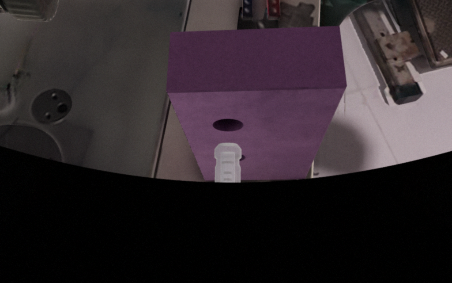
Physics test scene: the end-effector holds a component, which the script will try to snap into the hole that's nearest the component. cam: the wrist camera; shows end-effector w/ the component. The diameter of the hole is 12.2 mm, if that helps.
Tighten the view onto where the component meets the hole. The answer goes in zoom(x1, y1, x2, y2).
zoom(180, 90, 280, 190)
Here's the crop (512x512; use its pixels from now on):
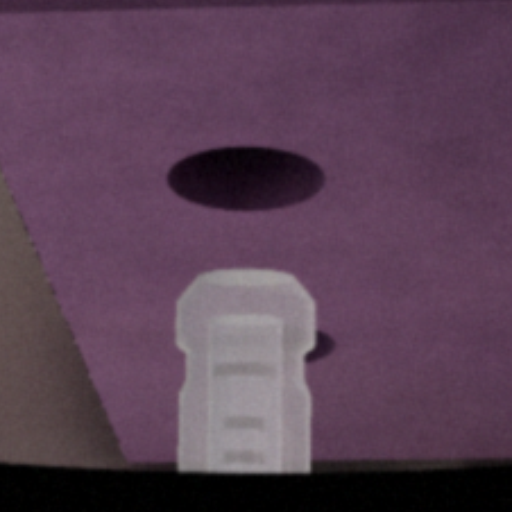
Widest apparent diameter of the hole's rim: 158 px
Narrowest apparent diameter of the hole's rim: 65 px
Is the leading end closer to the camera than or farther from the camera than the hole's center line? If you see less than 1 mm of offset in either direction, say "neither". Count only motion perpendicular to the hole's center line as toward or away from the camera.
Closer
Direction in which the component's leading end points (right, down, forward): [0.01, -0.98, 0.18]
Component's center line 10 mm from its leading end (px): (244, 416)
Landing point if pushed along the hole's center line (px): (247, 145)
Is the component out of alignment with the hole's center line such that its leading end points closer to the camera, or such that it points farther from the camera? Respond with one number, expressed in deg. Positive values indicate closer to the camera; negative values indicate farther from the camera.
11
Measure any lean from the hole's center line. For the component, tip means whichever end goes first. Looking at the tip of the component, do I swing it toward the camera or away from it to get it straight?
Away
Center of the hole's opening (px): (246, 180)
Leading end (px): (246, 277)
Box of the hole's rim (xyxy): [166, 146, 325, 211]
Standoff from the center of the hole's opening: 10 mm
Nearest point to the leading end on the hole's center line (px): (245, 307)
